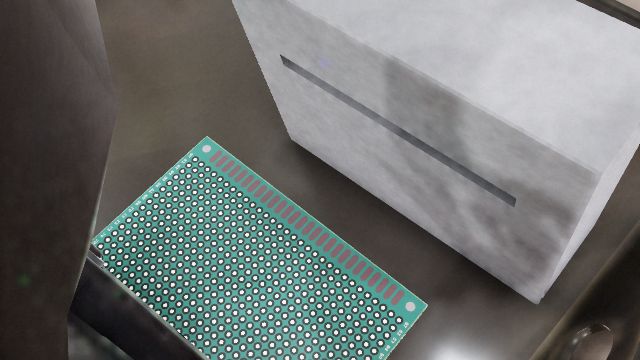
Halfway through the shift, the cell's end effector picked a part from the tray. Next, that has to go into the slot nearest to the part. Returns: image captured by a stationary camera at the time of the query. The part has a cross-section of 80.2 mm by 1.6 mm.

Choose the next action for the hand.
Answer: Tilt the part's tail end 3° to the right and 8° away from the viewer, pivoting on its leading end. Turn it 5° anticlockwise, as seen from its tail end. Then guide it straight in.
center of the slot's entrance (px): (388, 124)
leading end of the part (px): (309, 215)
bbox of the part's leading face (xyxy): [207, 135, 427, 306]
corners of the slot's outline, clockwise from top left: (279, 53), (516, 198), (514, 207), (283, 64)
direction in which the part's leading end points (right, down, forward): [0.65, -0.67, 0.36]
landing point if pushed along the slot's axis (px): (387, 124)
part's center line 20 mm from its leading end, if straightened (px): (262, 270)
